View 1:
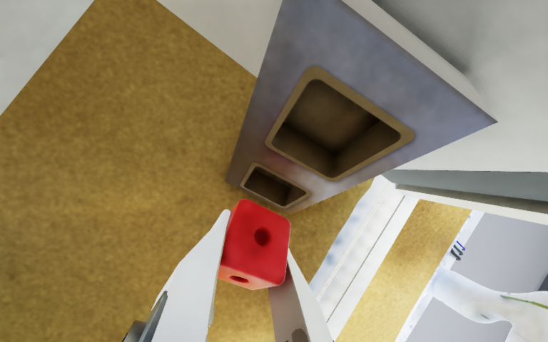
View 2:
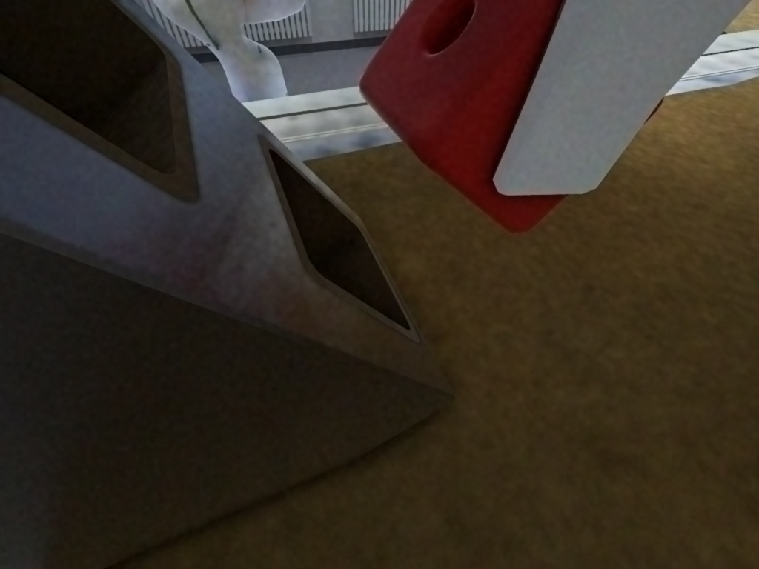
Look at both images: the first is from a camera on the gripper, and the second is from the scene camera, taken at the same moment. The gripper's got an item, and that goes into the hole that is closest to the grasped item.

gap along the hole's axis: 26 mm
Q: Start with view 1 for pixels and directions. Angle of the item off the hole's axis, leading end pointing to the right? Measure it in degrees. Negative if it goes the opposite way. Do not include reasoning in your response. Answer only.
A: -6
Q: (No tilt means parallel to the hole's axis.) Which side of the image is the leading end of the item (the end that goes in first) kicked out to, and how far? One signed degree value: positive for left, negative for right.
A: 6°
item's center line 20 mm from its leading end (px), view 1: (247, 250)
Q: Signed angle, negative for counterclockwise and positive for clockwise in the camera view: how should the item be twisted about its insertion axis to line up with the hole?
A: -5°
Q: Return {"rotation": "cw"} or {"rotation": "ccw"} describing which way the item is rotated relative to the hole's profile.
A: {"rotation": "cw"}
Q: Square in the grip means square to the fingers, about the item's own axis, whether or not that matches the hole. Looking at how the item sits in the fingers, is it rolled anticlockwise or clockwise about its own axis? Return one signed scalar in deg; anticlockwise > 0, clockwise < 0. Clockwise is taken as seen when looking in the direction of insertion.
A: 3
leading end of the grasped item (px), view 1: (256, 218)
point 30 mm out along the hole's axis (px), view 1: (257, 227)
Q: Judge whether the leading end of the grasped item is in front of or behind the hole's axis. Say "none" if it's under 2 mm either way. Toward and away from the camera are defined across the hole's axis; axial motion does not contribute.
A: in front
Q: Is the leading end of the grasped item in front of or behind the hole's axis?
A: in front
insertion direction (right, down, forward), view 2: [-0.79, 0.57, 0.23]
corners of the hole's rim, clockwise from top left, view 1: (256, 165), (308, 192), (283, 207), (242, 186)
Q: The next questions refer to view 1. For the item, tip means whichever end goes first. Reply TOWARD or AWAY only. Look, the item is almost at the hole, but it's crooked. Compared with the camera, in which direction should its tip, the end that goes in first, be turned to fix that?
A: TOWARD
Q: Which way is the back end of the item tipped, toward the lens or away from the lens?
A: Toward the lens
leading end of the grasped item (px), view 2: (435, 165)
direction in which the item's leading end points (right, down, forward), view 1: [0.17, -0.68, 0.71]
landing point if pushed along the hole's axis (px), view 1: (270, 184)
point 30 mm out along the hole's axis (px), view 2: (450, 161)
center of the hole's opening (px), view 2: (343, 243)
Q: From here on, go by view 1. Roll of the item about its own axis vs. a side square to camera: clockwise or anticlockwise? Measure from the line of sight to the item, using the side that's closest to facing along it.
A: clockwise
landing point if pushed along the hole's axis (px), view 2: (334, 243)
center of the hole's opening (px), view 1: (272, 189)
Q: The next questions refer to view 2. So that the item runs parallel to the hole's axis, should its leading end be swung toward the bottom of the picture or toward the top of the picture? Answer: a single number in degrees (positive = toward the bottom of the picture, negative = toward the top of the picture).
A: -12
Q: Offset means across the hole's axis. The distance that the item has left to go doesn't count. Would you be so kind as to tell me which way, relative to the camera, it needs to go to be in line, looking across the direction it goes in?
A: Away from the camera
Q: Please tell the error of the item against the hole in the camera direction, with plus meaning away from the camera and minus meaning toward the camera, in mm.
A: -7 mm
